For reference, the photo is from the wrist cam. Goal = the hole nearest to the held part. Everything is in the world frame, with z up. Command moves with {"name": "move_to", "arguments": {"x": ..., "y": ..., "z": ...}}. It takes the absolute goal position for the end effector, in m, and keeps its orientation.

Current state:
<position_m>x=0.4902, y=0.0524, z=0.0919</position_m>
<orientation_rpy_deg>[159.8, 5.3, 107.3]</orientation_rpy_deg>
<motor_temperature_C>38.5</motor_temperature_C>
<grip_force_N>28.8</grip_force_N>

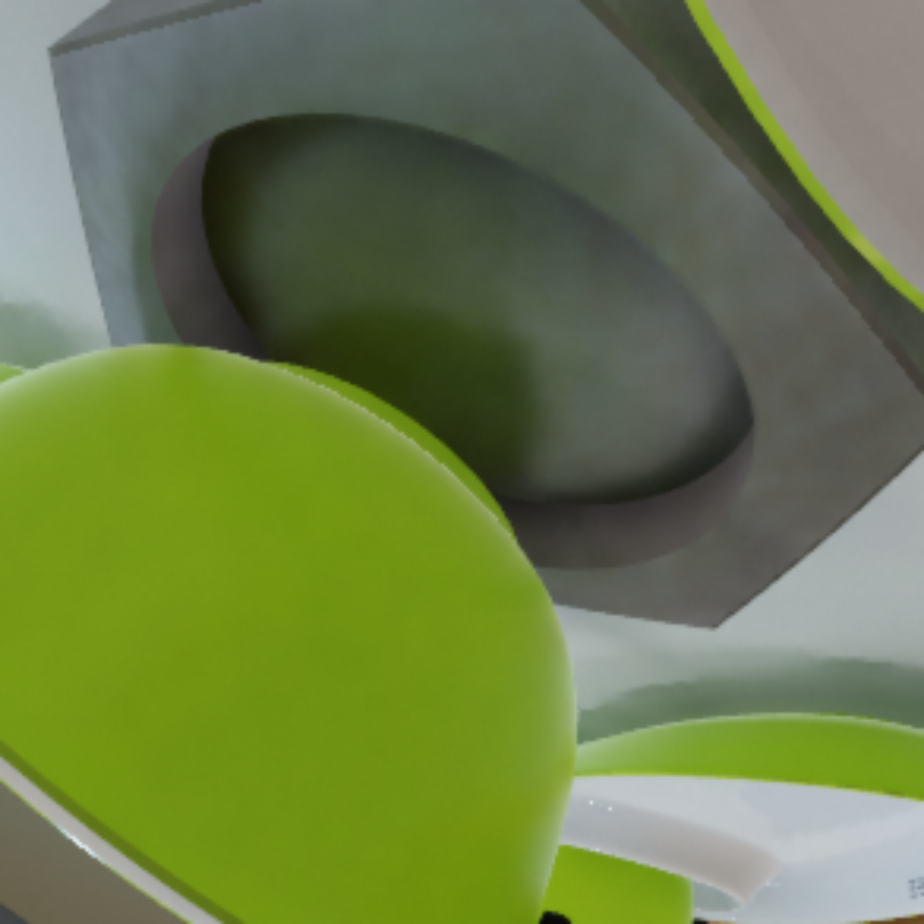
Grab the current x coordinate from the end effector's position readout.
0.4902 m
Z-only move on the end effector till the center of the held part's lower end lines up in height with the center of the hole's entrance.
{"name": "move_to", "arguments": {"x": 0.4902, "y": 0.0524, "z": 0.0851}}
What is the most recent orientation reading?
[159.8, 5.3, 107.3]
